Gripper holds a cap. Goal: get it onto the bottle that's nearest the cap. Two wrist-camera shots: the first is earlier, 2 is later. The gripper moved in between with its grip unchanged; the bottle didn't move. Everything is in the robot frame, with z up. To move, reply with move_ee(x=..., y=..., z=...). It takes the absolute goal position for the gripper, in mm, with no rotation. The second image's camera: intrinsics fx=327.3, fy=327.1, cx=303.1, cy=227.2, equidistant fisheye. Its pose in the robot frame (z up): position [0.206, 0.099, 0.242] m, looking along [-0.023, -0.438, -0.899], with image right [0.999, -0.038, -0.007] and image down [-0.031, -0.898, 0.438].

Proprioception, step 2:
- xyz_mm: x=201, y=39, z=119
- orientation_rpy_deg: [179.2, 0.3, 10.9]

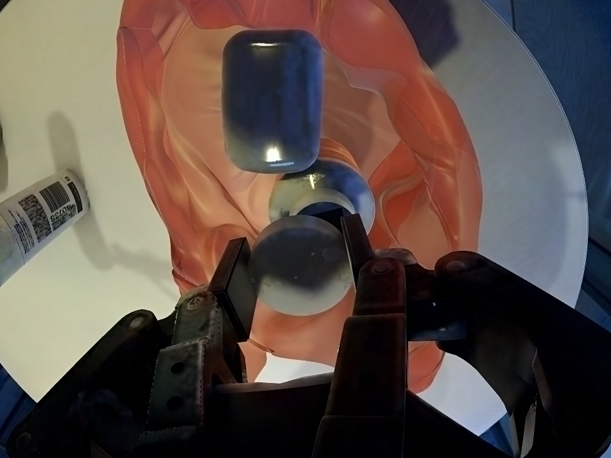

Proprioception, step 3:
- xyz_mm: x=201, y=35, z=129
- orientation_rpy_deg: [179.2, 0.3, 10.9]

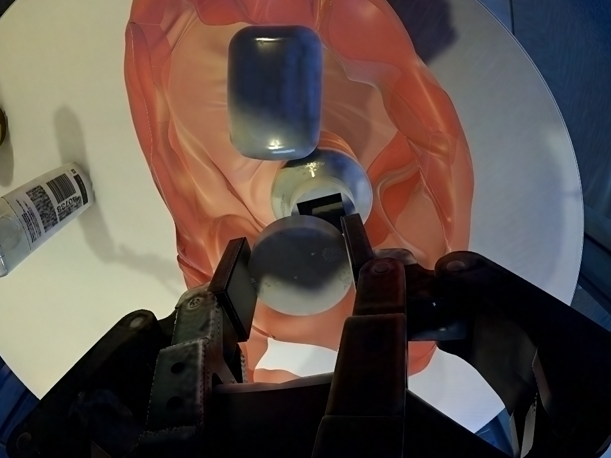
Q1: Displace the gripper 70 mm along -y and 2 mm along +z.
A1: move_ee(x=201, y=-35, z=131)

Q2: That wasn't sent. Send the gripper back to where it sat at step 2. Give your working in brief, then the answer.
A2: Now at x=201, y=35, z=129
Move by x=0, y=4, z=-10
x: 201 + 0 = 201
y: 35 + 4 = 39
z: 129 - 10 = 119
=> move_ee(x=201, y=39, z=119)
